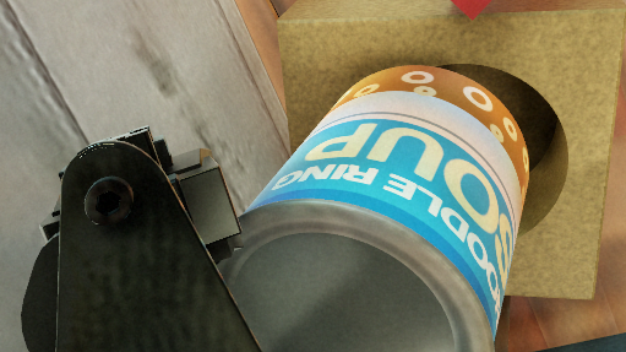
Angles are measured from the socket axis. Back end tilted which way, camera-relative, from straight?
Away from the camera.

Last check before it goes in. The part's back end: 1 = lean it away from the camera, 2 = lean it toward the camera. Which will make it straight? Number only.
2

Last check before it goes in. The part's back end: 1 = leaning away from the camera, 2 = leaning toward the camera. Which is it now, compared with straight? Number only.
1

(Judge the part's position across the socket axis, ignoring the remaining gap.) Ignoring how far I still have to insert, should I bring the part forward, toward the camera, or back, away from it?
I should bring it back.

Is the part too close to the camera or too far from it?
Too close

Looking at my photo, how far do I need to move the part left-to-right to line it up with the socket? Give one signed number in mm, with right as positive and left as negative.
+11.6 mm

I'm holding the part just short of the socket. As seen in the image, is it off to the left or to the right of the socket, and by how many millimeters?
To the left, 11.6 mm

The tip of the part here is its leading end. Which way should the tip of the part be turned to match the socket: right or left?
Left
